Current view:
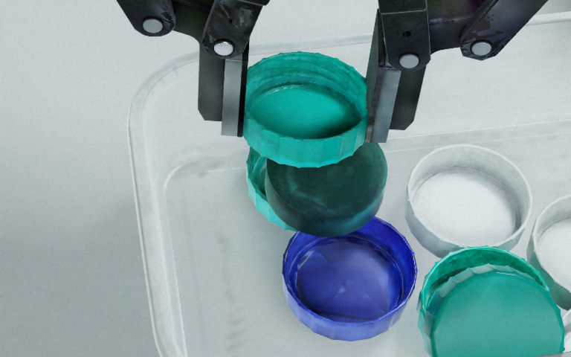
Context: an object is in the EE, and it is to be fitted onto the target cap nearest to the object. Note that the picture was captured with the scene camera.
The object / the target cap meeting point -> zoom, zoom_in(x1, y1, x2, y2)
zoom_in(180, 30, 470, 320)
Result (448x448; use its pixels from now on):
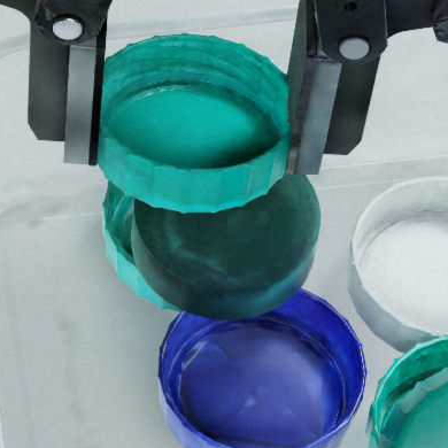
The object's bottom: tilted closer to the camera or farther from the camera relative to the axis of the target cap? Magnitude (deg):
Closer, 11 deg
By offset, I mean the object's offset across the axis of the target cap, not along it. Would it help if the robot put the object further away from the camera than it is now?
No
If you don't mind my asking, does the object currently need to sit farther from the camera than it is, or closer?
closer
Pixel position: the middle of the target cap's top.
(227, 210)
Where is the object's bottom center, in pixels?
(189, 145)
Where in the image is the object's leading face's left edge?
(87, 133)
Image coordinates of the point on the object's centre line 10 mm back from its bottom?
(193, 107)
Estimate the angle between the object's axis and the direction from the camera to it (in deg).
48 deg
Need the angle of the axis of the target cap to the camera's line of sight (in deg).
35 deg
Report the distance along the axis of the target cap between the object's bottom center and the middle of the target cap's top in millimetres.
13.3 mm
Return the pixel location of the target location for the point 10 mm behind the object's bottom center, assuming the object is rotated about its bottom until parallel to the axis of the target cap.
(192, 114)
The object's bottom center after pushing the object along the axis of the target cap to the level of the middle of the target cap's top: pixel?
(184, 185)
